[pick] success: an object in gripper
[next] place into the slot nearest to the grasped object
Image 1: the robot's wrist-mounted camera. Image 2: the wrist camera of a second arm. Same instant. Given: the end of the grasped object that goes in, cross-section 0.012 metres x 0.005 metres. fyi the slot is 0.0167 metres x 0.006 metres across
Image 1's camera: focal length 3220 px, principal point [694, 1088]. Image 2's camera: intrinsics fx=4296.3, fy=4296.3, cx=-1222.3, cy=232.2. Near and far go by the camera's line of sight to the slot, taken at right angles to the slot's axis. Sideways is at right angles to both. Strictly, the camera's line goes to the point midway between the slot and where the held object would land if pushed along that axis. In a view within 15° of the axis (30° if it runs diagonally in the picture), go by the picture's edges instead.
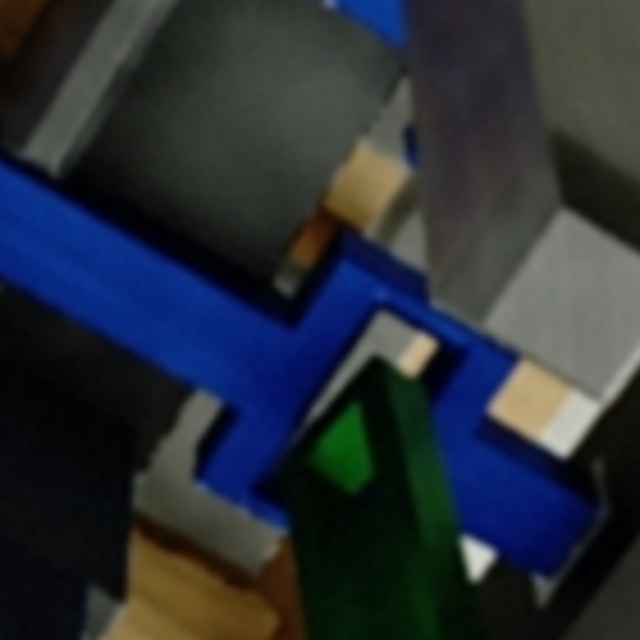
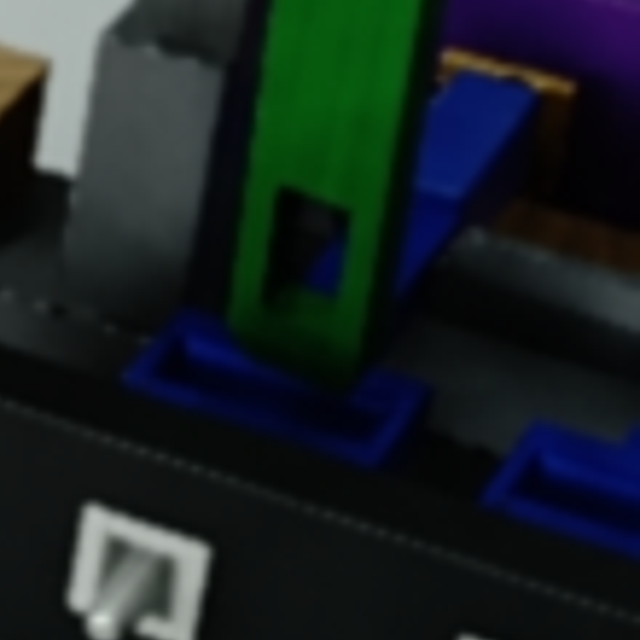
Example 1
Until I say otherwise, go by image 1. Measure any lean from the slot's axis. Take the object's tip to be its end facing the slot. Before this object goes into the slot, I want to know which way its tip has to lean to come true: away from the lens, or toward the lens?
Away from the lens
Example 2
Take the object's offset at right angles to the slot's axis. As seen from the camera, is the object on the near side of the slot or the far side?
near
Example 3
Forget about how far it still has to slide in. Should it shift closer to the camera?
No
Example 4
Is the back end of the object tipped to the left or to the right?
right
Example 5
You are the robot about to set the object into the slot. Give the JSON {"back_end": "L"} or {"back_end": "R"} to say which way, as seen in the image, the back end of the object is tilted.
{"back_end": "R"}
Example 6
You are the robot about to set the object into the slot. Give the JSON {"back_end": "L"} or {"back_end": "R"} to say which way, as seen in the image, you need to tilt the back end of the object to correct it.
{"back_end": "L"}
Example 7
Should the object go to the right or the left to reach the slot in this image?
The right
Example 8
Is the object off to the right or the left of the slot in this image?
The left
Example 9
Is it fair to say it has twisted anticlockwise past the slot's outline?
No
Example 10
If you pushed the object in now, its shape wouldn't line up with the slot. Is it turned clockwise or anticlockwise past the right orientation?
It's turned clockwise past it.
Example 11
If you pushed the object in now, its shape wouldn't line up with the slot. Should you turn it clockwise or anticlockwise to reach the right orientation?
Turn it anticlockwise.
